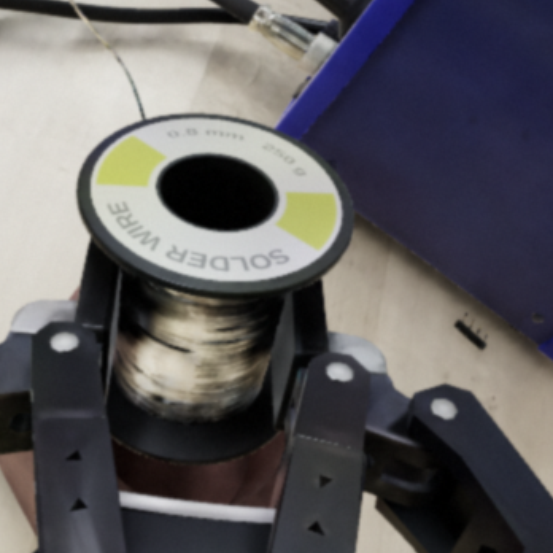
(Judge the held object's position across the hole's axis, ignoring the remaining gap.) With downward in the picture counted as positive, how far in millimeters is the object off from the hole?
-4 mm
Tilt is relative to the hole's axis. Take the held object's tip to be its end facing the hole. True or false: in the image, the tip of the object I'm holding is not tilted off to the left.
True
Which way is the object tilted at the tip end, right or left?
Right
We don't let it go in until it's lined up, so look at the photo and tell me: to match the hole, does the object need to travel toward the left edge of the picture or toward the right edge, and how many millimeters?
Toward the right edge, 5 mm
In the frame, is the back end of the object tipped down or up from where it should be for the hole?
up
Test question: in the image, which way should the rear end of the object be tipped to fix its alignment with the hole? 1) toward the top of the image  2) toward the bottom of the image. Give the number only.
2
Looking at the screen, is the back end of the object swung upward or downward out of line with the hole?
upward
